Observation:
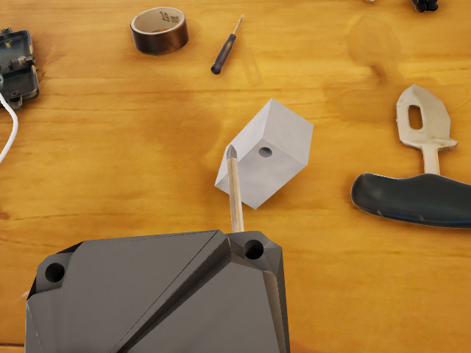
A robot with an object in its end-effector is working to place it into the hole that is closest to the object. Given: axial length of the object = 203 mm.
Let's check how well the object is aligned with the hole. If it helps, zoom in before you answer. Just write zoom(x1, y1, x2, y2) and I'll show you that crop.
zoom(160, 80, 300, 220)
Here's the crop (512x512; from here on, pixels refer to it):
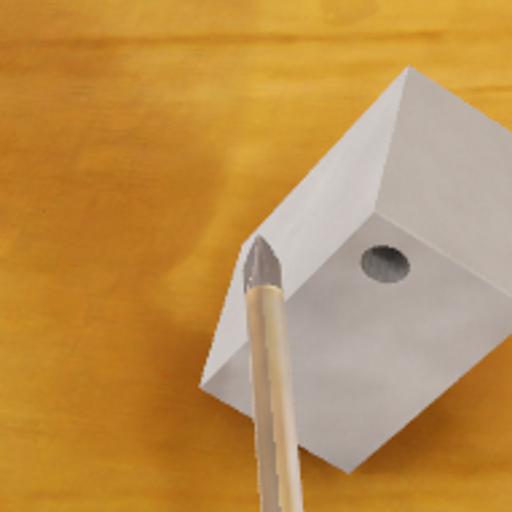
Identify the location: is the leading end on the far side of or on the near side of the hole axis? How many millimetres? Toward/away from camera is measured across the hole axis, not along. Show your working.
Leading end at [258, 236], hole at [385, 264]
Gap along the axis ≈ 3.3 mm
Pushed straight in, it lands at [264, 219]
Its miss has a component of 13.2 px to the near side
Scale that way ≈ 5.56 px/mm
Offset = 13.2 / 5.56 = 2.4 mm
So: 2.4 mm to the near side
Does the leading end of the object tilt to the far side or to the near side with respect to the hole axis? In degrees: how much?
5° to the near side
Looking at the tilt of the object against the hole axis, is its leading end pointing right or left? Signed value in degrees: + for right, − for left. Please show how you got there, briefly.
Leading end at [258, 236]
30 mm back along its center line: [275, 429]
If it were straight, that would be at [208, 405]
The difference has a component of 70.1 px right
At about 8.37 px/mm, that's 70.1 / 8.37 = 8.4 mm
Its rear end leans asin(8.4 / 30) = 16° that way, so its leading end points left
So: -16
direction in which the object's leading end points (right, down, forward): [-0.07, -0.80, 0.59]
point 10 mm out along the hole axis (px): [372, 318]
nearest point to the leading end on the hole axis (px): [381, 282]
